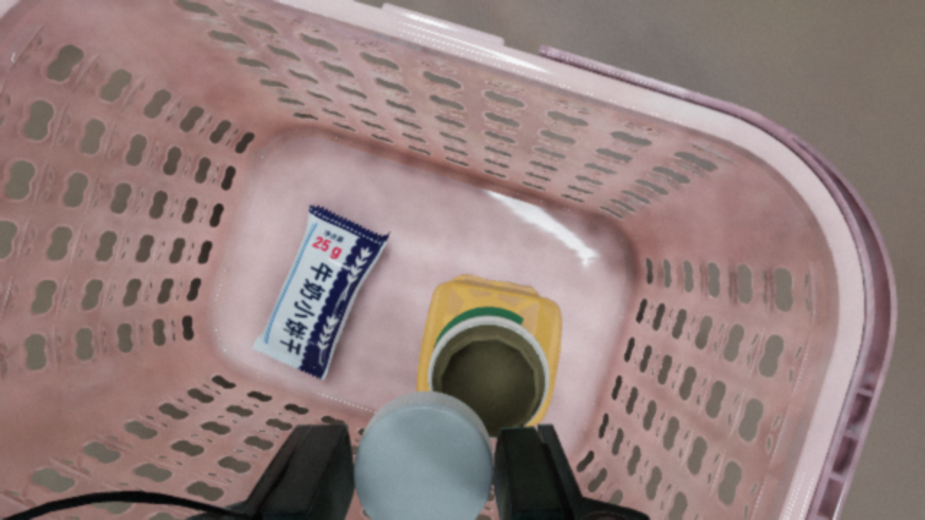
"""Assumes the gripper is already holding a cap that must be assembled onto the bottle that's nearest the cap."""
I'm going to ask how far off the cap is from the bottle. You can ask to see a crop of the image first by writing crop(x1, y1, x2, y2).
crop(270, 180, 610, 520)
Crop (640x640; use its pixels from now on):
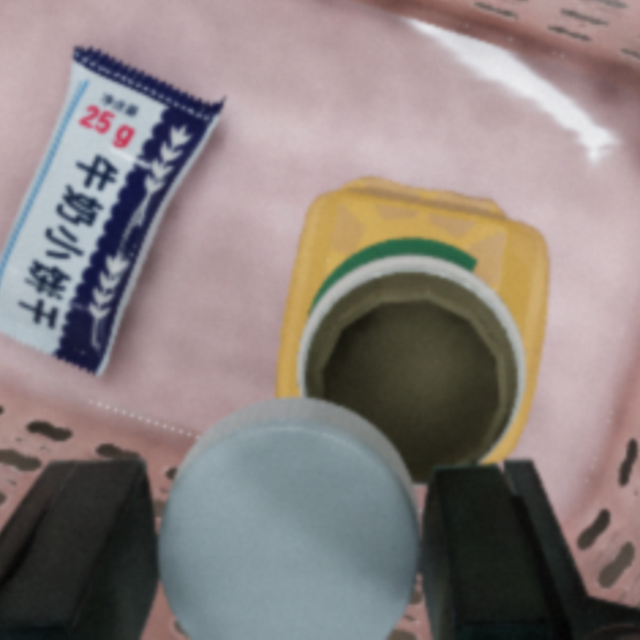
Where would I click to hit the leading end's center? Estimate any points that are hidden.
(292, 522)
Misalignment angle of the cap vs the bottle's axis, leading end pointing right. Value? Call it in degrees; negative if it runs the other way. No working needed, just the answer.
-4
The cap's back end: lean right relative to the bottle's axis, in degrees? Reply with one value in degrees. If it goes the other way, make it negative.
4
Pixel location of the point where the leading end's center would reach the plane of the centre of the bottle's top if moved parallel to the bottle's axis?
(305, 485)
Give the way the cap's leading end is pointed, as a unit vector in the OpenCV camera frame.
[-0.02, 0.01, 1.00]
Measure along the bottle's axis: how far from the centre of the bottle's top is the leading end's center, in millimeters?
Hard to tell when looking along the axis: about 13 to 33 mm. A side view would help.
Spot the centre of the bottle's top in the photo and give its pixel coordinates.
(410, 388)
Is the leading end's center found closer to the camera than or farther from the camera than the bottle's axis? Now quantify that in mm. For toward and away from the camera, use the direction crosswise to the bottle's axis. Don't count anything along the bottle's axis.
20 mm farther
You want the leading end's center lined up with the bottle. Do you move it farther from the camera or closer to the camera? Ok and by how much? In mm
20 mm closer
